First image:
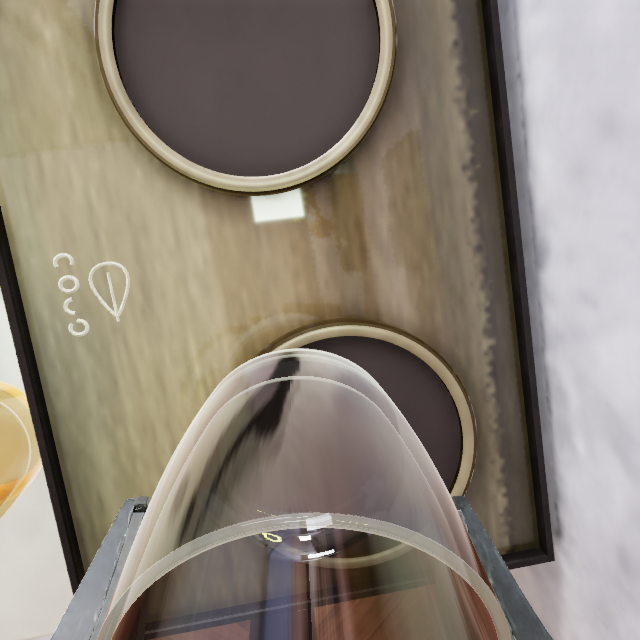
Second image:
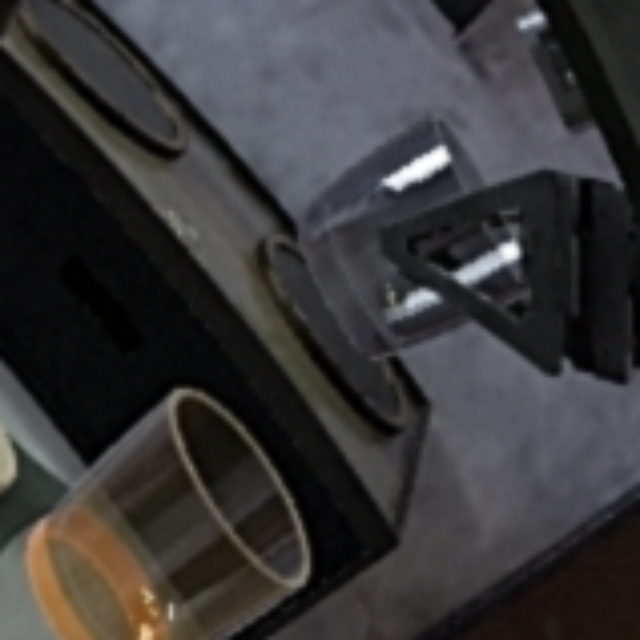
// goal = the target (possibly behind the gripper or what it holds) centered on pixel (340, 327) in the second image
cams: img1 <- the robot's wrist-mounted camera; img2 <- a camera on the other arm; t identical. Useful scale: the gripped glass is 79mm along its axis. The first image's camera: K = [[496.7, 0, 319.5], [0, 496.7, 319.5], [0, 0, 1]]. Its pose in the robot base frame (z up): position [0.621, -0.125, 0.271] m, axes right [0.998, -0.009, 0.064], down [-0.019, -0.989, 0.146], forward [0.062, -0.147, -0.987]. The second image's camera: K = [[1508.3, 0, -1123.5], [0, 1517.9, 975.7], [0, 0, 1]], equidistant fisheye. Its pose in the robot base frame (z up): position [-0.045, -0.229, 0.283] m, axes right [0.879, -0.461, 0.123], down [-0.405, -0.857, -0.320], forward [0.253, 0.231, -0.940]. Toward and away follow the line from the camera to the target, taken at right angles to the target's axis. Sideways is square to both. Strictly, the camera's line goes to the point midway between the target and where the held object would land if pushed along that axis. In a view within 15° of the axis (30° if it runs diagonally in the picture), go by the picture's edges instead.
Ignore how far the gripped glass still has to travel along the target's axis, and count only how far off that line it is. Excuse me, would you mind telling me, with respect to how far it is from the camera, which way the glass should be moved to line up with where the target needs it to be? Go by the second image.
Farther from the camera
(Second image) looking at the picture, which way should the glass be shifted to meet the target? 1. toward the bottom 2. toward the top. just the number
1
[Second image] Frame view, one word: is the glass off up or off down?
up
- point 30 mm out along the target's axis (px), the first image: [361, 493]
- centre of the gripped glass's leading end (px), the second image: [337, 286]
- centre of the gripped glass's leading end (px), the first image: [298, 437]
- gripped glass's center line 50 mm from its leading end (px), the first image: [302, 559]
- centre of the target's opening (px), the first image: [348, 451]
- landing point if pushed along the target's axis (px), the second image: [313, 307]
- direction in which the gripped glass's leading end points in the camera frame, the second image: [-0.19, 0.16, 0.97]
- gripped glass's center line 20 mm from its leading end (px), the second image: [374, 265]
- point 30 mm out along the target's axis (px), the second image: [387, 285]
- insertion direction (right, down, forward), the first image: [-0.06, -0.15, 0.99]
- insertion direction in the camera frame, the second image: [-0.12, 0.32, 0.94]
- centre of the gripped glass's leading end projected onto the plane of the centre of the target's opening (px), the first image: [297, 421]
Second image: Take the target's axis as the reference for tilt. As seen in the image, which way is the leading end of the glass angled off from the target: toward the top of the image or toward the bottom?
top
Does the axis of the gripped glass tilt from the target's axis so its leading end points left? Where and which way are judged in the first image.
no
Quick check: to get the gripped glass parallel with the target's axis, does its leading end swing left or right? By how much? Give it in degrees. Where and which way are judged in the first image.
left, 2 degrees
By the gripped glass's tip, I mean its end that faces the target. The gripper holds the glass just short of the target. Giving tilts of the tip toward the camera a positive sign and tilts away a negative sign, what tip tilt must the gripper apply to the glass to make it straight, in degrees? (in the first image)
-10°
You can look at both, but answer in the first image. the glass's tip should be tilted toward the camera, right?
no
